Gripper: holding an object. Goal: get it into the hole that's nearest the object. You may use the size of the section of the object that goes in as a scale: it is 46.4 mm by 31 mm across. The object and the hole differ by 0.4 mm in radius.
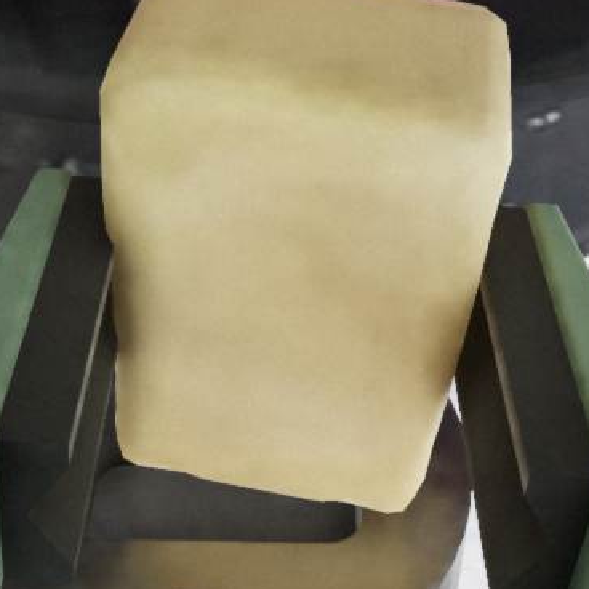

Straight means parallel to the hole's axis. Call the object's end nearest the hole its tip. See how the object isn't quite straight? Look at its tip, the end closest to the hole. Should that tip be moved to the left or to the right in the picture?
Right
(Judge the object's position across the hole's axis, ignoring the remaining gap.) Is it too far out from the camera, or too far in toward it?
Too far in toward the camera, 1.4 mm.
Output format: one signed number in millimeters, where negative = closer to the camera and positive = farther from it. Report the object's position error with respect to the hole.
-1.4
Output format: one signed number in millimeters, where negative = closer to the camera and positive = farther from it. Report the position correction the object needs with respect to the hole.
1.4
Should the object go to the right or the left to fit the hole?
It should go to the left.
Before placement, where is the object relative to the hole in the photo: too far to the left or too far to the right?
It's too far to the right.
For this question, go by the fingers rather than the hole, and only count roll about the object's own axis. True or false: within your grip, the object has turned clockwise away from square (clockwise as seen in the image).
True
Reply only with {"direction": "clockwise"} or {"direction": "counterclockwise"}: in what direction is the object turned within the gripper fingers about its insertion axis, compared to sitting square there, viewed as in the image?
{"direction": "clockwise"}
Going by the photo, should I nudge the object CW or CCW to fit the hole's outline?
Nudge it 8° CCW.
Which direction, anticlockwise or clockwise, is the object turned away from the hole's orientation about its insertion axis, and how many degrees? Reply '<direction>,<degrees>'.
clockwise,8
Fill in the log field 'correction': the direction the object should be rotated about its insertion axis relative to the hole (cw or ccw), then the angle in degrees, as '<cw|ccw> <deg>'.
ccw 8
